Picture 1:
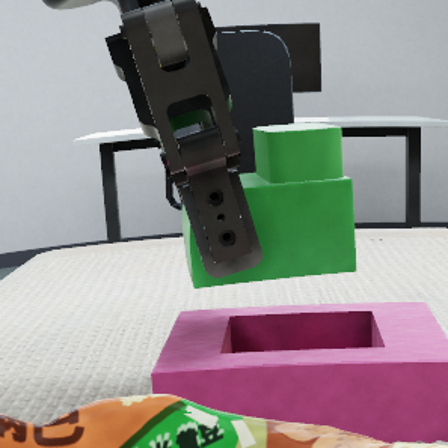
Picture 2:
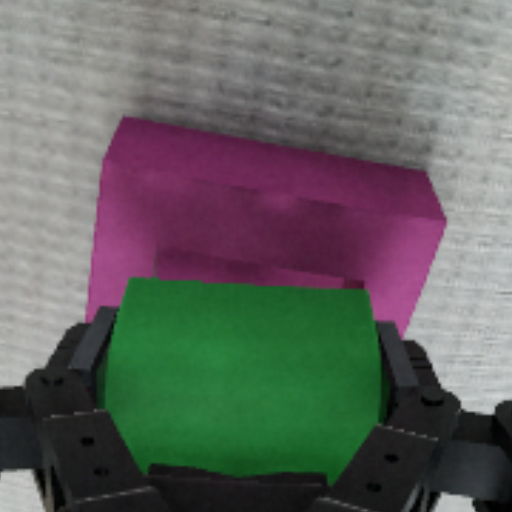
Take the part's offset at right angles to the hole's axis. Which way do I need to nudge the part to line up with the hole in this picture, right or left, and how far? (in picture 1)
Right, 13.8 mm
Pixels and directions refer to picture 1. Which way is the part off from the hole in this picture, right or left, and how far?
Left, 13.8 mm
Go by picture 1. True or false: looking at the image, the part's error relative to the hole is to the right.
False
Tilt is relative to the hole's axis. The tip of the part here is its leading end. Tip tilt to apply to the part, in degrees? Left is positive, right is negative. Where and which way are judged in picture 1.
+2.0°
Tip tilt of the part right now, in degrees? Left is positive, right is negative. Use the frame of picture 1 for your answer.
-2.0°
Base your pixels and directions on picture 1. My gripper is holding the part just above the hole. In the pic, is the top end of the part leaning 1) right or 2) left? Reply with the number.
2
